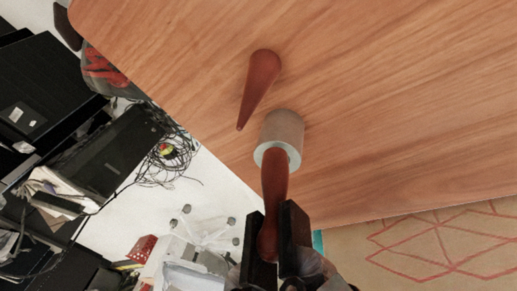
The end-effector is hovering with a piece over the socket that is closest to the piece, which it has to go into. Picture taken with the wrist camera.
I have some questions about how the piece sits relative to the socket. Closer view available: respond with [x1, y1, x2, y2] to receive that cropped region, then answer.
[200, 110, 350, 260]
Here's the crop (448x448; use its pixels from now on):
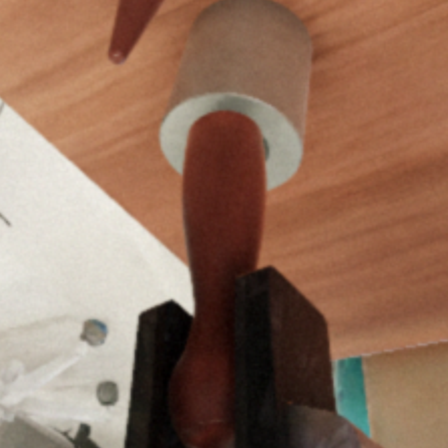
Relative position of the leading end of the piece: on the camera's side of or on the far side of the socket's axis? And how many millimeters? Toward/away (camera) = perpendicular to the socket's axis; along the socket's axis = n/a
camera's side, 11.5 mm
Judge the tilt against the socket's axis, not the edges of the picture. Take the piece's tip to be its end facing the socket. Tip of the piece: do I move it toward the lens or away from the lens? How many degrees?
Toward the lens, 3°
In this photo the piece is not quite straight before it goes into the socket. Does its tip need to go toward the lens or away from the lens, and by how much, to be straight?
Toward the lens, 3°
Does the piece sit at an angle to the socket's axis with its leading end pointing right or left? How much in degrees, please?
left, 8 degrees
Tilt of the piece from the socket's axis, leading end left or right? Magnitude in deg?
left, 8 degrees
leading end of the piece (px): (224, 137)
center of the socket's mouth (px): (229, 147)
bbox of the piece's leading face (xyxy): [187, 109, 262, 163]
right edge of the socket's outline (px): (268, 156)
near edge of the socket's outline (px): (235, 119)
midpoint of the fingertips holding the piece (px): (232, 312)
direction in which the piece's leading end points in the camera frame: [0.06, -0.66, 0.75]
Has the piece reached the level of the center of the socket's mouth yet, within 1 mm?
no
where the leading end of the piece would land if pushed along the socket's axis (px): (229, 114)
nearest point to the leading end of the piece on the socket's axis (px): (224, 170)
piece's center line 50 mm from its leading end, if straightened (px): (184, 327)
